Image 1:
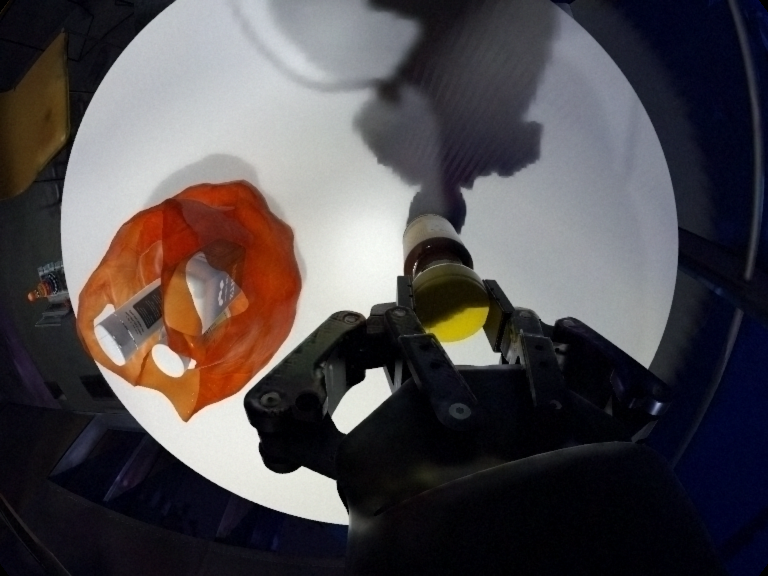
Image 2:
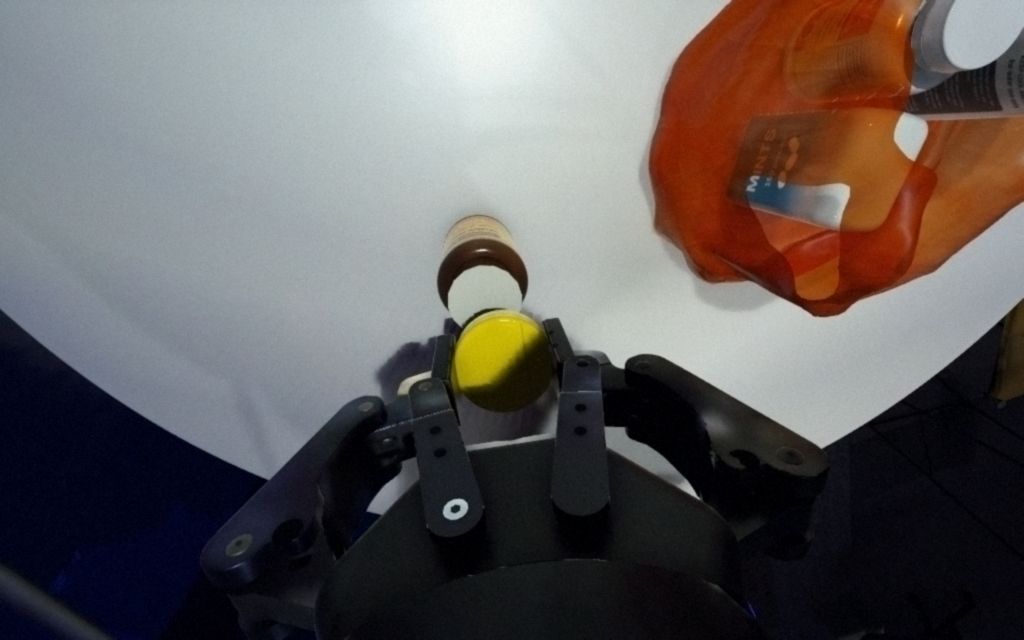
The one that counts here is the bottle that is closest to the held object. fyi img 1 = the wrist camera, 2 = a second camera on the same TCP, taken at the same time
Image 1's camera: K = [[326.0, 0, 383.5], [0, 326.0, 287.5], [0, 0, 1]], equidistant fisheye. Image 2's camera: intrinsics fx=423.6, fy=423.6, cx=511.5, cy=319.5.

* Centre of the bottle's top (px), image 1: (443, 287)
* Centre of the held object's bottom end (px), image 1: (446, 296)
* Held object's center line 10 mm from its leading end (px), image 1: (449, 308)
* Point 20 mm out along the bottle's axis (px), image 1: (448, 301)
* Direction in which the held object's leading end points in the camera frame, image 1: [0.03, -0.60, 0.80]
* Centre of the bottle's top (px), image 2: (485, 301)
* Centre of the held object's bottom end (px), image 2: (502, 355)
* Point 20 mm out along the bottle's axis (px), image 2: (486, 317)
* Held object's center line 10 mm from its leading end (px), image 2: (503, 363)
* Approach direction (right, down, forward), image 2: [-0.10, -0.40, 0.91]
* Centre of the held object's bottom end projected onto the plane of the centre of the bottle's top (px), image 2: (497, 321)
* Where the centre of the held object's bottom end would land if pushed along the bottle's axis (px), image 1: (438, 269)

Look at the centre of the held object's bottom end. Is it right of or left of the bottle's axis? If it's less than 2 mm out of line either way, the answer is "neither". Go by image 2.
Right

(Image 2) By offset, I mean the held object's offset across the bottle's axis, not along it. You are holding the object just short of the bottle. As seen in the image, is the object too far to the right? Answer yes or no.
Yes

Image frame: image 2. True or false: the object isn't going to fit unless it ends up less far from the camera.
True

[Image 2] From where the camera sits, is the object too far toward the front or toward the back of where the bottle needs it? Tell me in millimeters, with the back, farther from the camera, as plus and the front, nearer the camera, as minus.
+11.5 mm

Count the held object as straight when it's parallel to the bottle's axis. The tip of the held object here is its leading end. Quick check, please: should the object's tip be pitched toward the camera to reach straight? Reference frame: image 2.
Yes
